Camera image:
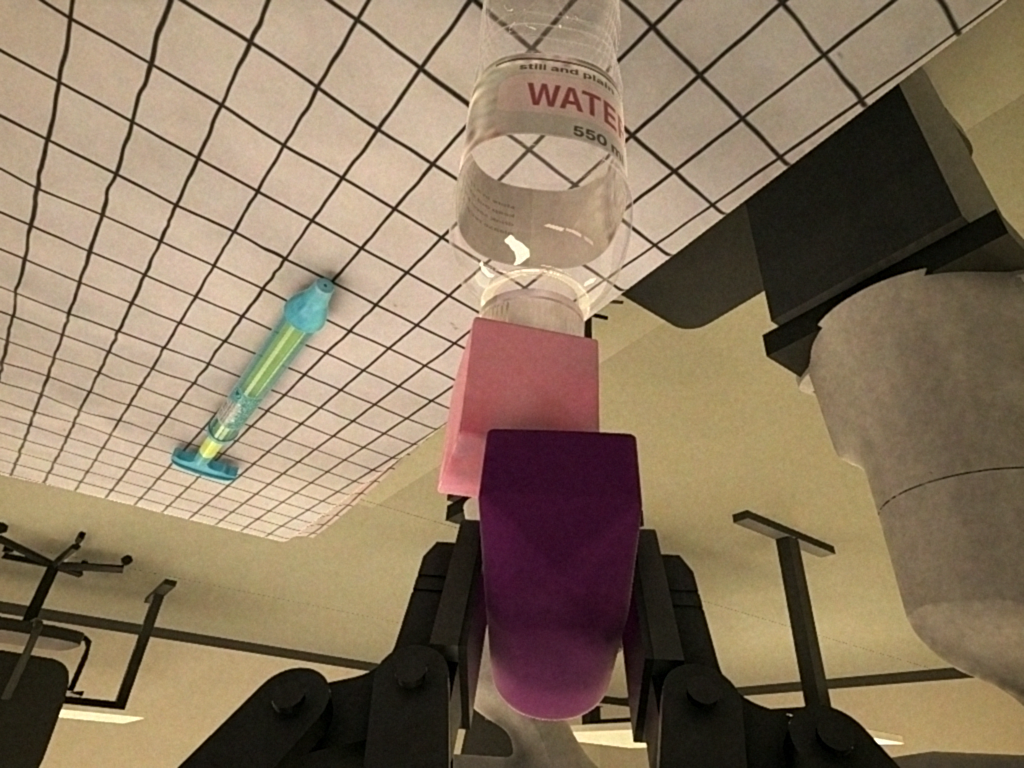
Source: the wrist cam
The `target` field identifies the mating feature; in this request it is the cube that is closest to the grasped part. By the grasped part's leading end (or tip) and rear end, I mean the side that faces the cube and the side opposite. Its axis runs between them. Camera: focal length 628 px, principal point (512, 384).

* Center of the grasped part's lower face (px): (556, 515)
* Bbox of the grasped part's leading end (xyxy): [486, 425, 637, 583]
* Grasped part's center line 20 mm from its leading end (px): (553, 592)
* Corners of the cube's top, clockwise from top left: (457, 433), (602, 456), (556, 511), (436, 493)
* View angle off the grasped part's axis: 56 degrees
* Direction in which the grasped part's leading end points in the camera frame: [0.08, -0.70, 0.71]
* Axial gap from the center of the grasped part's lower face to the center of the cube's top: 9.6 mm
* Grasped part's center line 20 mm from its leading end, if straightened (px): (554, 600)
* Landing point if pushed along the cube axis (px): (556, 478)

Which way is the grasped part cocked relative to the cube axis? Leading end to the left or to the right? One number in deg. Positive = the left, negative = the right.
-1

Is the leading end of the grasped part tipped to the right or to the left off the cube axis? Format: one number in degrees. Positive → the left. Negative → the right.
-1

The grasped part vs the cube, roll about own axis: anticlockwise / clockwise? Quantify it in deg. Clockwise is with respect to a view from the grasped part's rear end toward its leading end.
15 degrees anticlockwise

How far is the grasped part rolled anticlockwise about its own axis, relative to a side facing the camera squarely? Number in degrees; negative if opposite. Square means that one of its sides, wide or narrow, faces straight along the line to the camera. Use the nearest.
-1

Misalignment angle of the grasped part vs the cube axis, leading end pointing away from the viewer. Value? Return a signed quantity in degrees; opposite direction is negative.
13

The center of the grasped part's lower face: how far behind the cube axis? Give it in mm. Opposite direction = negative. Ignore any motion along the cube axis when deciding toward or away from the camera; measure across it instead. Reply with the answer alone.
0.2
